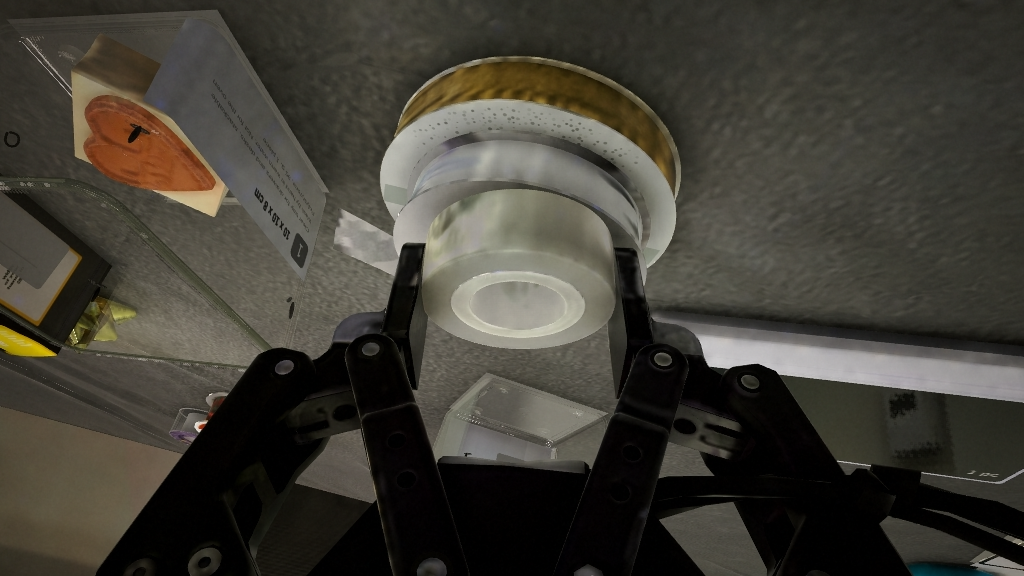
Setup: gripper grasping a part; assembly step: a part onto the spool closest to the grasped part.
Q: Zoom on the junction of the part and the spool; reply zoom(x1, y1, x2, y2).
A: zoom(250, 0, 800, 550)
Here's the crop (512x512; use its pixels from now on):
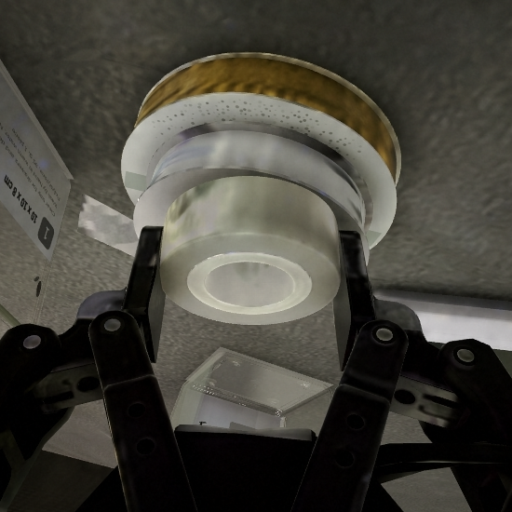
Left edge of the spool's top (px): (132, 221)
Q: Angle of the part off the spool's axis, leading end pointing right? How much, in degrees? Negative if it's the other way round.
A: -9
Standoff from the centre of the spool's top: 7.8 mm
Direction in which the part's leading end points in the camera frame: [0.03, -0.85, 0.52]
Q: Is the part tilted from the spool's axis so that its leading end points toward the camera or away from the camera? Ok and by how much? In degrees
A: 2° away
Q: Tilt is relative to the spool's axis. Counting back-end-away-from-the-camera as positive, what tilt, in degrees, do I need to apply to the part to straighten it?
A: 2 degrees
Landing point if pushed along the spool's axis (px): (252, 210)
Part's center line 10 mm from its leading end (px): (246, 258)
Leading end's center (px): (247, 230)
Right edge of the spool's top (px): (364, 273)
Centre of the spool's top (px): (248, 247)
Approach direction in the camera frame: [0.19, -0.85, 0.50]
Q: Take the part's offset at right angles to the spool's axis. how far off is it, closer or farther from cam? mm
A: closer, 21.8 mm
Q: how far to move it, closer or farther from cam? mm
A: farther, 21.8 mm
